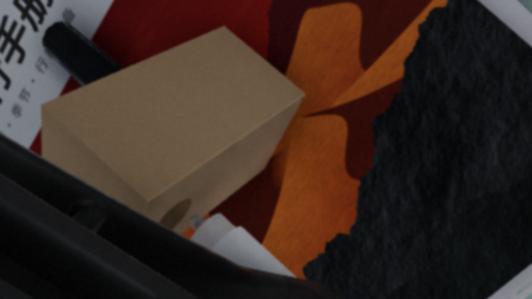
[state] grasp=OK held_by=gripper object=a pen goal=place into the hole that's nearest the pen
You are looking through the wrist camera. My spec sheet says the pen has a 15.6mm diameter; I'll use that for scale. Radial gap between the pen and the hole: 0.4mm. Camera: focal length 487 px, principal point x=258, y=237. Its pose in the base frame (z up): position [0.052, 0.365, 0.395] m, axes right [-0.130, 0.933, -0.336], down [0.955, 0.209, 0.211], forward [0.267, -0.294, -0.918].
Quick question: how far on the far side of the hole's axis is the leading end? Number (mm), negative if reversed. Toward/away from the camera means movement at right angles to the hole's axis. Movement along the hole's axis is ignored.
2

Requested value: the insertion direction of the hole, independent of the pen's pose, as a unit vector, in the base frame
[-0.50, -0.86, 0.00]

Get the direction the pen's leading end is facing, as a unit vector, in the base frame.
[-0.48, -0.87, -0.10]

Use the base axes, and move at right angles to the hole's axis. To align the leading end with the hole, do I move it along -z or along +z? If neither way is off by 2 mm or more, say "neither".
+z

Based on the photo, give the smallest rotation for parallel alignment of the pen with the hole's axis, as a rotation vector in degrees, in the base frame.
[-5, 3, -1]

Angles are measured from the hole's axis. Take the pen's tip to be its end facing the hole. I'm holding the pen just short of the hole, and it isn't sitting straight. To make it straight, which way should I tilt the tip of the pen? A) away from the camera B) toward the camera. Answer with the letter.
B

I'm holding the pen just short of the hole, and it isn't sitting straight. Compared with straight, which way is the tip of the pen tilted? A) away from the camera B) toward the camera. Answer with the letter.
A

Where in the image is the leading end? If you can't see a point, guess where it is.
x=191, y=216

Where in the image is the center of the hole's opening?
x=171, y=220

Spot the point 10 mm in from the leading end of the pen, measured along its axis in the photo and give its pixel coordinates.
x=215, y=239

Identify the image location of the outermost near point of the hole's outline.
x=164, y=214

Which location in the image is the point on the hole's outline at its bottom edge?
x=151, y=241

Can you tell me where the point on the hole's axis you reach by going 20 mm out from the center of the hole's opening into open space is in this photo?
x=222, y=266

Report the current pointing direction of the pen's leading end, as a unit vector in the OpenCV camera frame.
[-0.72, -0.66, 0.22]

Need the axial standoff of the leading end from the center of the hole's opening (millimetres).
3

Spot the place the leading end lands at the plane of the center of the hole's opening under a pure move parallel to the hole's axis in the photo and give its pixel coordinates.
x=183, y=209
